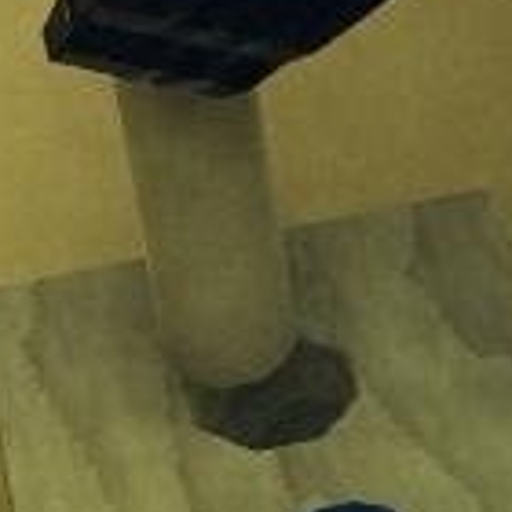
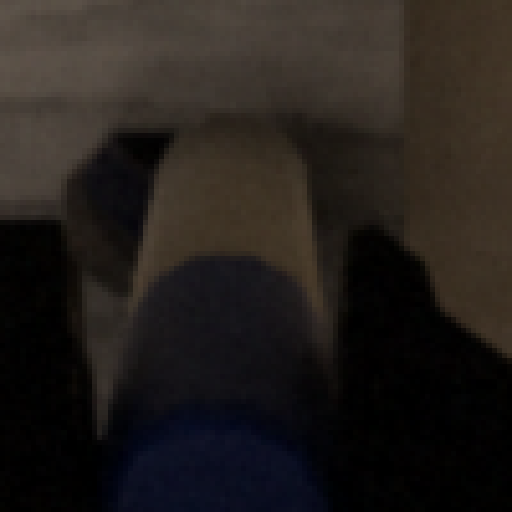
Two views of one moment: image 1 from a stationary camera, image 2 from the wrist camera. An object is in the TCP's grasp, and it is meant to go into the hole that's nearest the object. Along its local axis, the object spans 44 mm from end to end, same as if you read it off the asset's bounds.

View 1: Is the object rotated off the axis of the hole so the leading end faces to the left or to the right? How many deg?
1° right
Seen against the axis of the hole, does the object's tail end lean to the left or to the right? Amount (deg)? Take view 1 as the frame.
1° left
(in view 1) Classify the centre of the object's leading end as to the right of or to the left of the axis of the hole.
left
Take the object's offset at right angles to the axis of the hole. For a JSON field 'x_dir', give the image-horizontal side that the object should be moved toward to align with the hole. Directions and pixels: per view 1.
right
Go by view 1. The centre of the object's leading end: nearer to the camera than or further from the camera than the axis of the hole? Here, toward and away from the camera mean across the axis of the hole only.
further
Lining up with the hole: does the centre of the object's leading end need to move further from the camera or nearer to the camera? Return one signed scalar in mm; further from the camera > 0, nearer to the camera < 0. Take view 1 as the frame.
-4.4
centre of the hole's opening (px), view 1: (272, 386)
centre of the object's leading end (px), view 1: (230, 342)
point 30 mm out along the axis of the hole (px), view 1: (223, 31)
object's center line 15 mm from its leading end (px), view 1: (200, 174)
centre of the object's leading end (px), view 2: (231, 184)
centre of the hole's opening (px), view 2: (155, 214)
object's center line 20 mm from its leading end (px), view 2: (227, 296)
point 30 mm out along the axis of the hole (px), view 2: (123, 433)
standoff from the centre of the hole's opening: 0.3 mm
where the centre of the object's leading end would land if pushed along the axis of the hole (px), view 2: (231, 182)
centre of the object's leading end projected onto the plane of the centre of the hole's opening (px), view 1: (230, 345)
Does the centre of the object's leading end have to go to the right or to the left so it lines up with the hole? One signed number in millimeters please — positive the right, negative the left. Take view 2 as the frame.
-4.4
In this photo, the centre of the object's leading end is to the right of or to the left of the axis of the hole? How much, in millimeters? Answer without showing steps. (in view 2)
4.4 mm right
